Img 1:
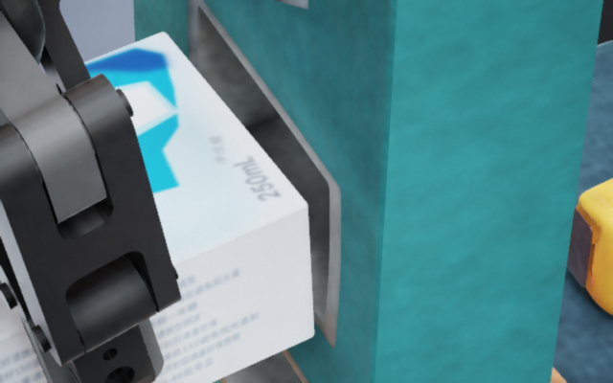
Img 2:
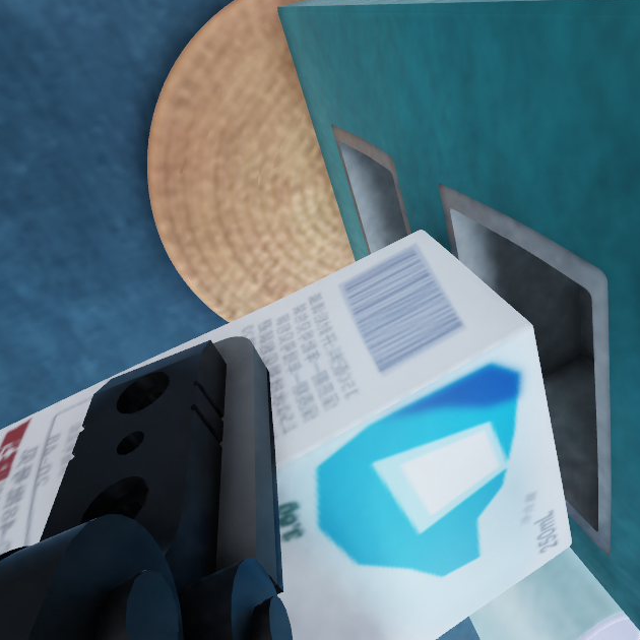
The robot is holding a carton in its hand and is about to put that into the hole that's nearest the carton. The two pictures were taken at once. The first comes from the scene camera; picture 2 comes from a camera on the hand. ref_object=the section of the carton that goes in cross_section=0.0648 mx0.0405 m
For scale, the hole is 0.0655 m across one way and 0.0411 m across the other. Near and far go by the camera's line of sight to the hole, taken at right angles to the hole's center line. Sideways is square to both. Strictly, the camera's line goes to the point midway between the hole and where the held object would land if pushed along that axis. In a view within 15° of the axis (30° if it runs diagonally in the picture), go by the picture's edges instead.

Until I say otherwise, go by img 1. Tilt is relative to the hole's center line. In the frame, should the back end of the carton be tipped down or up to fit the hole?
up

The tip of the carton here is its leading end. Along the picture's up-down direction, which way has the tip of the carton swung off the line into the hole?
Upward

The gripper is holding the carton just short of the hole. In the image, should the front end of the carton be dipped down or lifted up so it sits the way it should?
down

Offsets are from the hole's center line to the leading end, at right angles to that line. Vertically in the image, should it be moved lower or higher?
Higher
